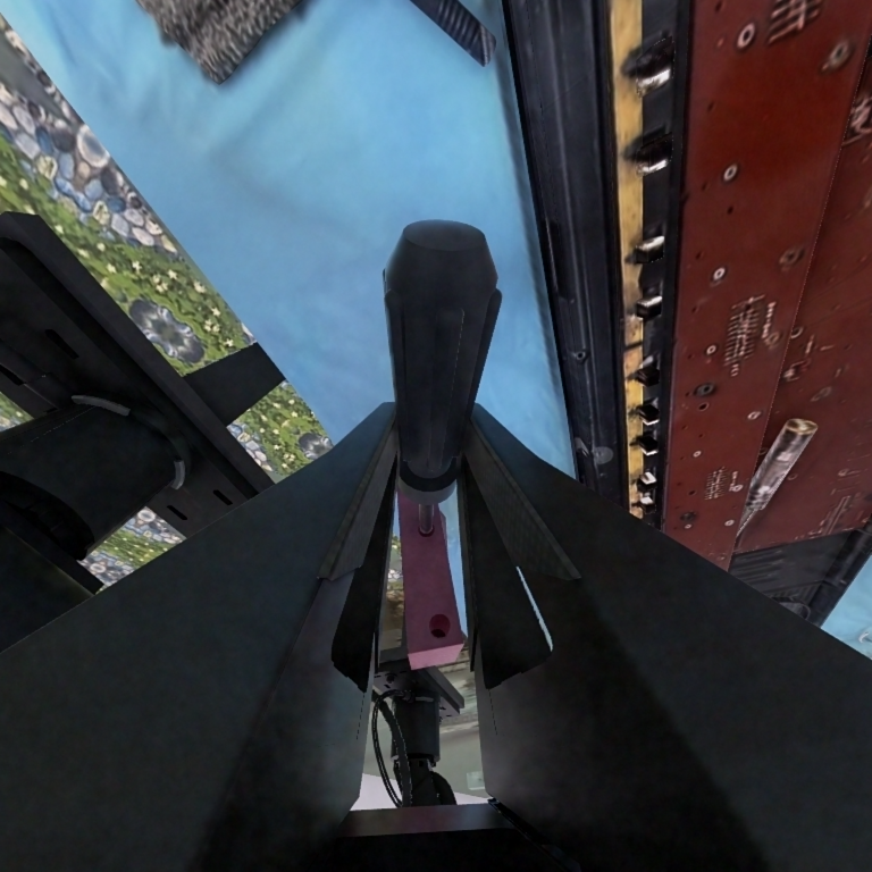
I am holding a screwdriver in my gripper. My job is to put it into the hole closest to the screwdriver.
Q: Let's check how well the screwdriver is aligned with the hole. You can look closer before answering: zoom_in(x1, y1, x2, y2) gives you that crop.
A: zoom_in(380, 460, 500, 580)
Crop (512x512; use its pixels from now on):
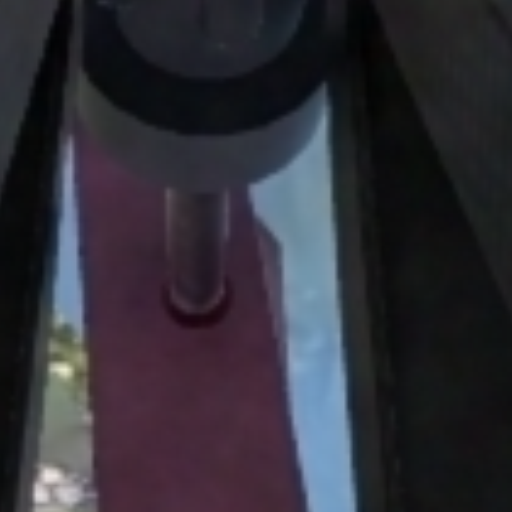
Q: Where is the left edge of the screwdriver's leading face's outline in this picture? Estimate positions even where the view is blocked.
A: x=169, y=290
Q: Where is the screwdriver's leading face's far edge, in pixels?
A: x=196, y=264
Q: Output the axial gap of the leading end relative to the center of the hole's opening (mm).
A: 2 mm
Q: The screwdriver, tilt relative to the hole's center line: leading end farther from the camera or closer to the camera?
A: Farther
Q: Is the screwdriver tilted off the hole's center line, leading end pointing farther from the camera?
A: Yes
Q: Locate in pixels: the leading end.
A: x=196, y=290
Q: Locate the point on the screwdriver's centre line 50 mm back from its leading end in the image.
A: x=210, y=96
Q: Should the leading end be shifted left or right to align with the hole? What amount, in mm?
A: 0 mm
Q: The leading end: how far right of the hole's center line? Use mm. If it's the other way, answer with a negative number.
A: 0
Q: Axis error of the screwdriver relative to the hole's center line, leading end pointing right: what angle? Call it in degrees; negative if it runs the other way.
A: -1
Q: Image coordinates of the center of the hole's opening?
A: x=197, y=295
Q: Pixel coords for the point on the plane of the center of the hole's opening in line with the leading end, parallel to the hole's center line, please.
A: x=196, y=299
